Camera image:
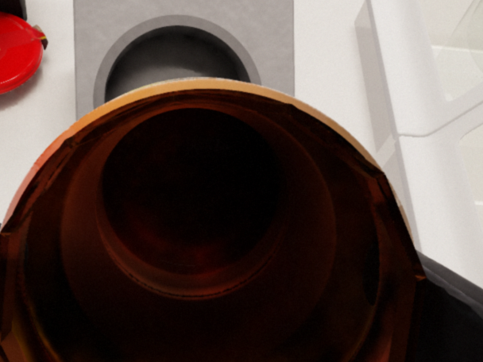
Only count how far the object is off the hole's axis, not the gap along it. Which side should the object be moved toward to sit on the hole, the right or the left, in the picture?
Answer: right

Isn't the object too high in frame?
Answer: No

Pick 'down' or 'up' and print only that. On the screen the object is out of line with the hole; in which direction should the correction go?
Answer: up

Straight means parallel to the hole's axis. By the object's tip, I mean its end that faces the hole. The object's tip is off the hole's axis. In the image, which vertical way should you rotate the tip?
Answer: Down

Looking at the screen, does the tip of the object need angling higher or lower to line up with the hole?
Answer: Lower

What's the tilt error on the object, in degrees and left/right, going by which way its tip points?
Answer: 7° right

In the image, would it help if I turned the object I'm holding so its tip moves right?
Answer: No
